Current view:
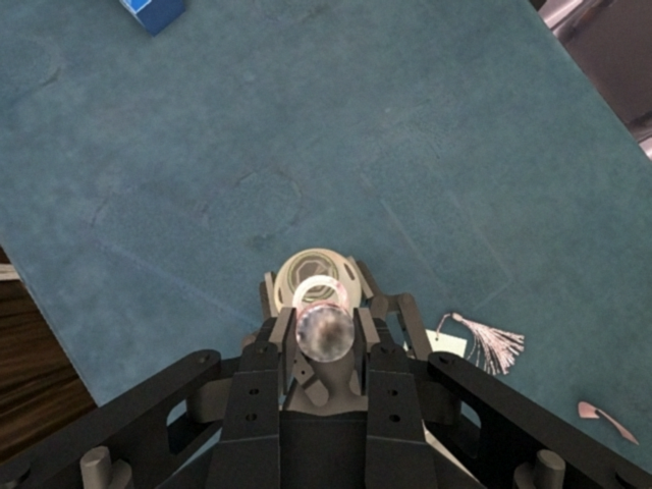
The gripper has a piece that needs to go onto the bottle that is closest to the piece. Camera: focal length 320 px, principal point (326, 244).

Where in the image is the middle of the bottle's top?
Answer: (321, 305)

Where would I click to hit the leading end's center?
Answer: (324, 328)

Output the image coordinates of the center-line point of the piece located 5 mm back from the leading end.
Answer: (324, 331)

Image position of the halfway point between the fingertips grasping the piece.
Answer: (324, 332)

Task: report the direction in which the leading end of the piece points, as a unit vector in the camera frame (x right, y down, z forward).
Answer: [0.01, 0.00, 1.00]

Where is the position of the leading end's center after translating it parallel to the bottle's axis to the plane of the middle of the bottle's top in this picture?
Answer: (324, 324)

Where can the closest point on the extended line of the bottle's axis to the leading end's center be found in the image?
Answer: (321, 308)

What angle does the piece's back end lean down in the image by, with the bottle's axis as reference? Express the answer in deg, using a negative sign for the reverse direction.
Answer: 4

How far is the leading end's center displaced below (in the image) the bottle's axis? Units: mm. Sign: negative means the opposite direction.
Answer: 9.9

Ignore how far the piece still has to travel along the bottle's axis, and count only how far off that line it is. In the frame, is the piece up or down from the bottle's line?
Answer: It's down from the line in the frame.

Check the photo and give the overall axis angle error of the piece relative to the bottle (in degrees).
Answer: 4°
